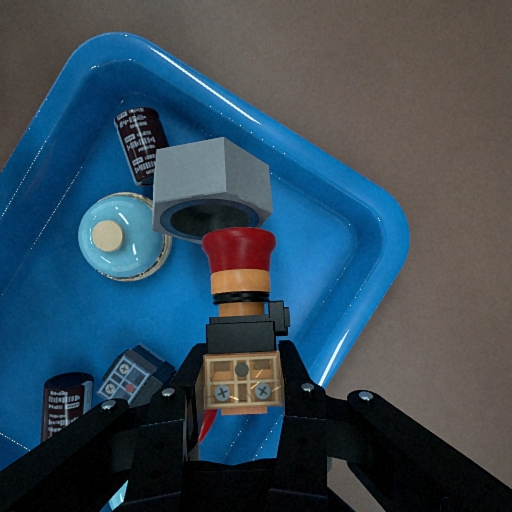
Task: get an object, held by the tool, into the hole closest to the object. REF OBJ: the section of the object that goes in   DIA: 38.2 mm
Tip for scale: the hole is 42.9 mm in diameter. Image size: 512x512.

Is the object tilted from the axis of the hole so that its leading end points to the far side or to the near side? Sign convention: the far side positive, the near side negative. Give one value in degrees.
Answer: -6

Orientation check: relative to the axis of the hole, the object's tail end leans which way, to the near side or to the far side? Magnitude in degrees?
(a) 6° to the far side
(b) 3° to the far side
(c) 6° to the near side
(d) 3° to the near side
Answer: a

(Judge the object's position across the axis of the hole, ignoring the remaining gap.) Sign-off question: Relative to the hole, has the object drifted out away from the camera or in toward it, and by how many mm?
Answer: In toward the camera, 6.9 mm

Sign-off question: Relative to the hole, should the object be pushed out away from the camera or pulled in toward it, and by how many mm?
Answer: Out away from the camera, 6.9 mm

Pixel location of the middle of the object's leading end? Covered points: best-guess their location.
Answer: [238, 235]

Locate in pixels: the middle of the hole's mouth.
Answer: [210, 222]

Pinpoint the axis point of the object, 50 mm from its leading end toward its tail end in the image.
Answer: [242, 334]

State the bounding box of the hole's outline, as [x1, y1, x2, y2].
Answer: [169, 203, 250, 237]

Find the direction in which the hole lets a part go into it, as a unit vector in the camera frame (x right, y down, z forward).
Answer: [-0.07, -0.95, 0.31]

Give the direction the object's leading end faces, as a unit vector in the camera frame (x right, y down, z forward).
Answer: [-0.05, -0.98, 0.21]

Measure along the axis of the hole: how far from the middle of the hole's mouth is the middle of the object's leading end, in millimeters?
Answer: 10.9 mm

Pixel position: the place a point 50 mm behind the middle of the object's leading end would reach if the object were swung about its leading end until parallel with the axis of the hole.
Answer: [244, 334]

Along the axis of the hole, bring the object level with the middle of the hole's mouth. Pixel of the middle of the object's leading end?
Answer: [237, 216]
